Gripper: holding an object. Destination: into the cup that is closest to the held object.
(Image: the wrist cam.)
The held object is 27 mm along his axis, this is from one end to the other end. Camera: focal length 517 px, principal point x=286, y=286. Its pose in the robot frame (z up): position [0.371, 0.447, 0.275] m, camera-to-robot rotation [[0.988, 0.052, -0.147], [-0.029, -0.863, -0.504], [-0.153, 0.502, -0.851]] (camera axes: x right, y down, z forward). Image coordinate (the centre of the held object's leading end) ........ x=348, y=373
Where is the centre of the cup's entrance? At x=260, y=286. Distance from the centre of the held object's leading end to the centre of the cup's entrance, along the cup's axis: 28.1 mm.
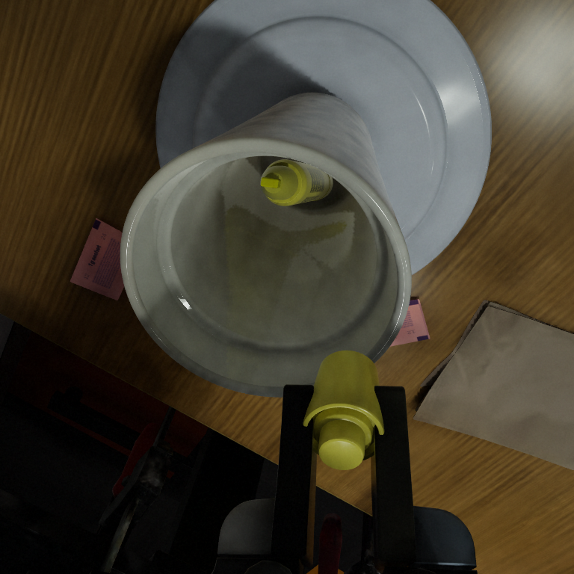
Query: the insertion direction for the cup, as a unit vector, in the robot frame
[0.00, 0.00, -1.00]
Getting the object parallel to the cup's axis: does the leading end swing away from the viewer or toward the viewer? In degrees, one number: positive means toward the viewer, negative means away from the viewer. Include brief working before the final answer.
If it were straight, the object would be seen about 40° from end-on
It's seen about 39° from end-on
Its rear end leans 40 - 39 = 1° toward the viewer, so its leading end points away from the viewer
Answer: 1
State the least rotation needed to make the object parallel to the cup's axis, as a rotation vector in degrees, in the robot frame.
[0, 0, 0]
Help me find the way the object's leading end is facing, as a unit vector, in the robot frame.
[0.01, -0.01, -1.00]
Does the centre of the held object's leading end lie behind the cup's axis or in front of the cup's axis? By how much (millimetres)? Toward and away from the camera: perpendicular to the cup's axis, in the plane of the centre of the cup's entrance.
behind, 2.3 mm
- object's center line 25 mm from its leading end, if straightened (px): x=342, y=447
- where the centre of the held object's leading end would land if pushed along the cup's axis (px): x=353, y=314
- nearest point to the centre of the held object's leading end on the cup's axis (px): x=238, y=340
